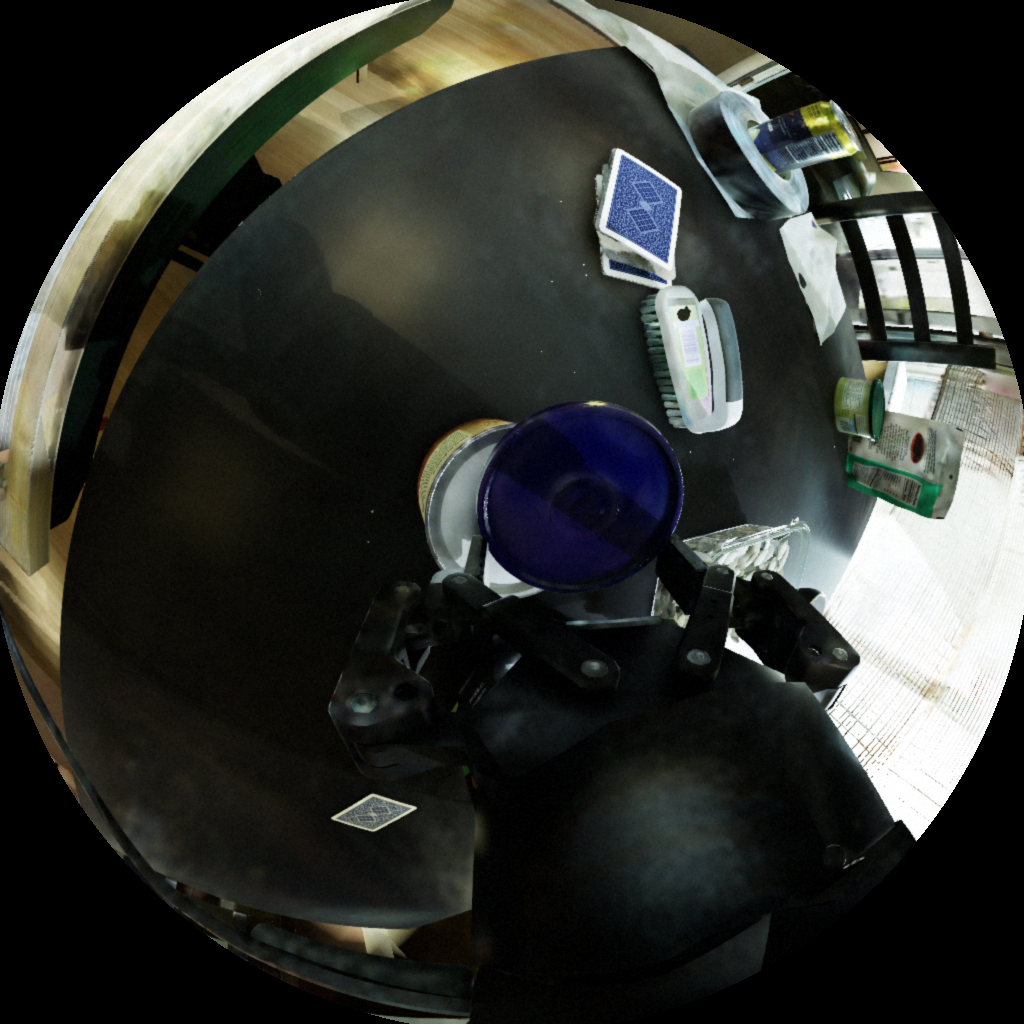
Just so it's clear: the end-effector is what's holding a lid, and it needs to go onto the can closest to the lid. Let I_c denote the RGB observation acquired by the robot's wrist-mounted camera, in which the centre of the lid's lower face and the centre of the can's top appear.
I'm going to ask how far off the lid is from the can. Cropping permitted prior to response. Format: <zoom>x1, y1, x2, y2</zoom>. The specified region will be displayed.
<zoom>320, 290, 800, 770</zoom>
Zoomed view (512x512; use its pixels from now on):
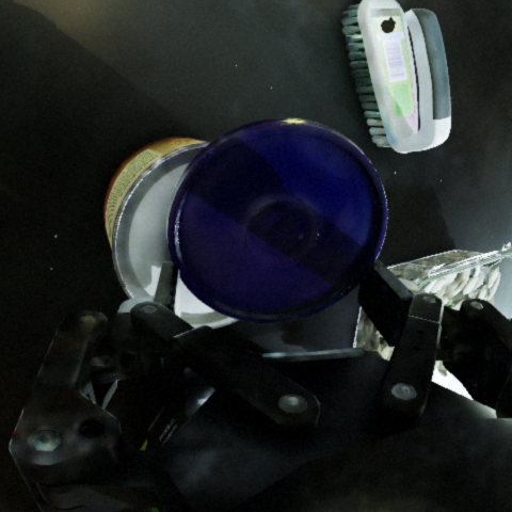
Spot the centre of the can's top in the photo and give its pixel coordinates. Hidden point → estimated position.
[213, 243]
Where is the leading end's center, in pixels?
[279, 229]
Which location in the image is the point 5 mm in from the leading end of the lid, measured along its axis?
[282, 235]
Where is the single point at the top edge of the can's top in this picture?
[213, 141]
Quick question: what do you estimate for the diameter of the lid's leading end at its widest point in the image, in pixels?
219
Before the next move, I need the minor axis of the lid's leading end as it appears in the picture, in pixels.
193
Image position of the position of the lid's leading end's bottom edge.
[269, 315]
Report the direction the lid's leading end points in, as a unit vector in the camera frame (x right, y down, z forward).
[-0.01, -0.48, 0.88]
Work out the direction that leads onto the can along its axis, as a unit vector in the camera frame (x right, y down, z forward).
[-0.32, -0.29, 0.90]
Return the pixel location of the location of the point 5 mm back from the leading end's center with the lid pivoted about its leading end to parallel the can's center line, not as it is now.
[286, 232]
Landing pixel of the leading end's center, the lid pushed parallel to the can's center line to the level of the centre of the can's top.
[258, 217]
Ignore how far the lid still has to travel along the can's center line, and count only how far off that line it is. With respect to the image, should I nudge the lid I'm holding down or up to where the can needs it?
down
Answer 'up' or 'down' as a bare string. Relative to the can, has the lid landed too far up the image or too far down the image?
up
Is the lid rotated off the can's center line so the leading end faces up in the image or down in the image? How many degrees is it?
11° up
